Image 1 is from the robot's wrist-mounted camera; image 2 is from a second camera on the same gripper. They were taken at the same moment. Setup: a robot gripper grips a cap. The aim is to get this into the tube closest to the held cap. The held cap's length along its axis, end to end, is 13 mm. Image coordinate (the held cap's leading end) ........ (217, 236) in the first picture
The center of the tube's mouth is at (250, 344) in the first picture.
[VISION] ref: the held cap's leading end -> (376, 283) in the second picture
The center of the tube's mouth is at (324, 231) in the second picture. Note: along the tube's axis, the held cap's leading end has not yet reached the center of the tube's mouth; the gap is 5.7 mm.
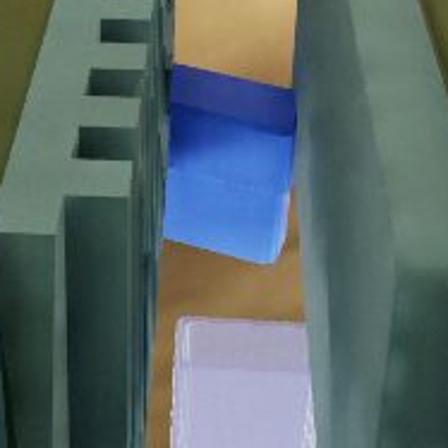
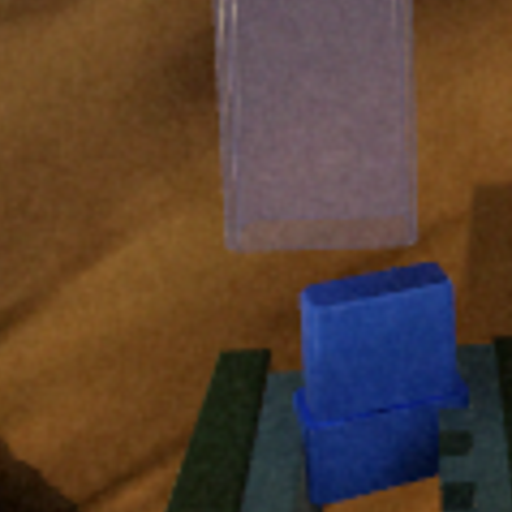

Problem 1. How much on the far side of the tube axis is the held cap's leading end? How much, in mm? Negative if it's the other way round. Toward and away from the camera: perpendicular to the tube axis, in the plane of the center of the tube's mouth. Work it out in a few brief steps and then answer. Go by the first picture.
The first picture: leading end at (217, 236), tube at (250, 344)
The second picture: leading end at (376, 283), tube at (324, 231)
Let g be the gap along the axis, d the offset away from the first picture's camera, and s the offset to the right in the first picture
s ≈ -2.9 mm
In the first picture it looks 7.2 mm out along the axis: 0.66 g + 0.75 d + 0.02 s = 7.2
In the second picture it looks 3.4 mm out along the axis: 0.91 g - 0.41 d - 0.02 s = 3.4
Solving: g = 5.8 mm, d = 4.6 mm
Answer: 4.6

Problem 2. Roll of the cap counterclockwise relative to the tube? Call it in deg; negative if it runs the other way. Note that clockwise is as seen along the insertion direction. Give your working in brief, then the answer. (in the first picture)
Across its leading end, its midline runs from (156, 219) to (280, 252)
Matched to the tube, that would run from (152, 233) to (283, 239)
So it's rolled about 17° clockwise
Answer: -17
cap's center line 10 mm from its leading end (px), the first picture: (223, 125)
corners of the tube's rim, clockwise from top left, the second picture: (245, 220), (408, 214), (408, 242), (235, 248)
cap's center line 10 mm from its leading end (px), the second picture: (383, 429)
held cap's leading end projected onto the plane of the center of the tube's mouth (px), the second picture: (374, 196)
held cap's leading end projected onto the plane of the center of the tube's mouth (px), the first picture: (214, 292)
